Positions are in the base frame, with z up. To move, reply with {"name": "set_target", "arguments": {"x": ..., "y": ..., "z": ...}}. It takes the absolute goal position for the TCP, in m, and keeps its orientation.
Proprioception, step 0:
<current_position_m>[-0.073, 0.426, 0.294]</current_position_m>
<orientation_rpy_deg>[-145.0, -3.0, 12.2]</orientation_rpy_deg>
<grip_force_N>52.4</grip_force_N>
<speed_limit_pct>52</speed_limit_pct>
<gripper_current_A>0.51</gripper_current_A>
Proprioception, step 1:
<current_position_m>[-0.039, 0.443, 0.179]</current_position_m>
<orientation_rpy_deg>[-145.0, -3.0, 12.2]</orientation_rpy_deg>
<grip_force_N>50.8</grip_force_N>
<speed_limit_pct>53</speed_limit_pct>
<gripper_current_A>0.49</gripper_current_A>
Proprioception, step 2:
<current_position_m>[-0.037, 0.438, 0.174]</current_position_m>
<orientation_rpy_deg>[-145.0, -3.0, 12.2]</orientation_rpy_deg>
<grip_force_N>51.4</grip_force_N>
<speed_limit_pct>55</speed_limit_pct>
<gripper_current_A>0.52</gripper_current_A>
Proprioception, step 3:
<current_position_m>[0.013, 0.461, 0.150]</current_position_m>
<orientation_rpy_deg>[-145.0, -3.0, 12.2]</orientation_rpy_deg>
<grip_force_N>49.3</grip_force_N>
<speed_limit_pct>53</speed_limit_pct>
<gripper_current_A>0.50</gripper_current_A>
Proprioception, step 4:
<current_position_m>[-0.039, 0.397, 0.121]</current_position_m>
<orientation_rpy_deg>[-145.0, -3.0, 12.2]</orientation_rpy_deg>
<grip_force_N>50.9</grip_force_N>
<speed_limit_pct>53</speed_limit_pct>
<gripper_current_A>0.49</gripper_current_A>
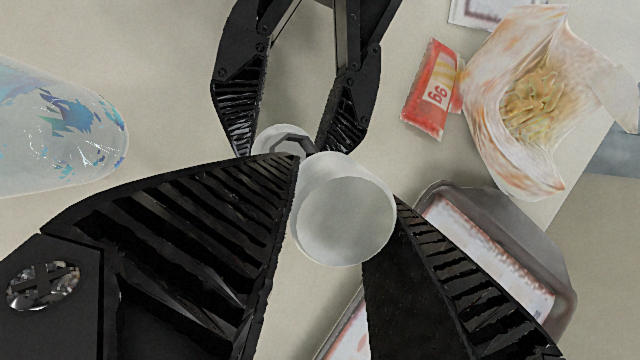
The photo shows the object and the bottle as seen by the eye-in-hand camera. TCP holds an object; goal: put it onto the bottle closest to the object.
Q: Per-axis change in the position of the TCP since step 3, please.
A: [-0.052, -0.064, -0.029]
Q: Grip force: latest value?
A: 50.9 N
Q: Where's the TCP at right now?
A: [-0.039, 0.397, 0.121]
